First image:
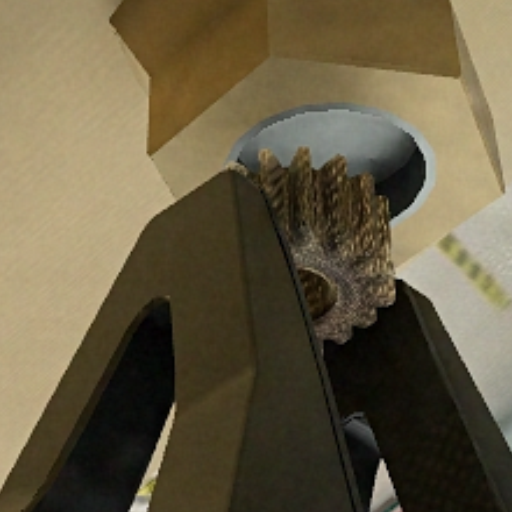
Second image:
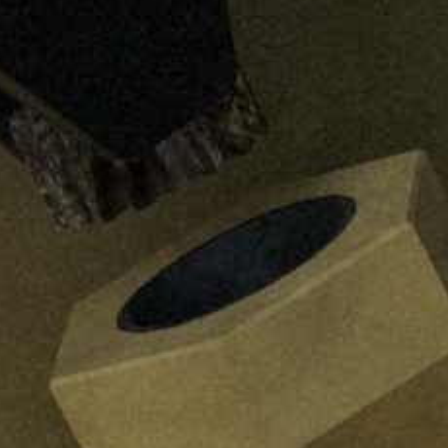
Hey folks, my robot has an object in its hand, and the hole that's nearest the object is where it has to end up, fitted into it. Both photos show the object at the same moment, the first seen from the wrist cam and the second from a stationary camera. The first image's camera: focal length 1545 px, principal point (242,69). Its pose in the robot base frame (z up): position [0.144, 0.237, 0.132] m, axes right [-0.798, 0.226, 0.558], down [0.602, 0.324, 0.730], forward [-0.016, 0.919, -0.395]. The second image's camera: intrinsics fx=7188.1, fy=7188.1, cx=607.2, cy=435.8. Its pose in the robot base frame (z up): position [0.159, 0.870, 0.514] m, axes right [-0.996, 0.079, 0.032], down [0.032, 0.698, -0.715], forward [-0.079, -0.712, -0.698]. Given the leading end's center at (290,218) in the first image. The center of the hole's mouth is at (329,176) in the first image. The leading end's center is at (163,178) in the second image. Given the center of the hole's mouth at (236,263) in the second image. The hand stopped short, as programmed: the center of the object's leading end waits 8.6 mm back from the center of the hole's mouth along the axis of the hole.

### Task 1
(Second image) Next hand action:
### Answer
Swing the object's rear end 4.7° closer to the camera, pivoting on its leading end. Move the object 2.3 mm right and 5.2 mm closer to the camera. Then push it straight in.
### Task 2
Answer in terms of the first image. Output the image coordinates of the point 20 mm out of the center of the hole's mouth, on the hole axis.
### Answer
(339,323)
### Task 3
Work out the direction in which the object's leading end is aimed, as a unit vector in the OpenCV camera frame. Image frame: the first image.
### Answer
[0.00, -0.64, 0.76]
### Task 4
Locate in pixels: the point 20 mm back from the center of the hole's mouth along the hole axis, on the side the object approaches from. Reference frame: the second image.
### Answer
(134,68)
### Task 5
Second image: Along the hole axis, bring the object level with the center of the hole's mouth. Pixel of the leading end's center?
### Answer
(207,262)
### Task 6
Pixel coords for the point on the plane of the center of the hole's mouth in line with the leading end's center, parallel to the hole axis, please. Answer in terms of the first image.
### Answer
(287,157)
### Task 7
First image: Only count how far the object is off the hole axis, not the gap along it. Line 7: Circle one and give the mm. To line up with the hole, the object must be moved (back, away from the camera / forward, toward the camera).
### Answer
Back, away from the camera, 3.5 mm
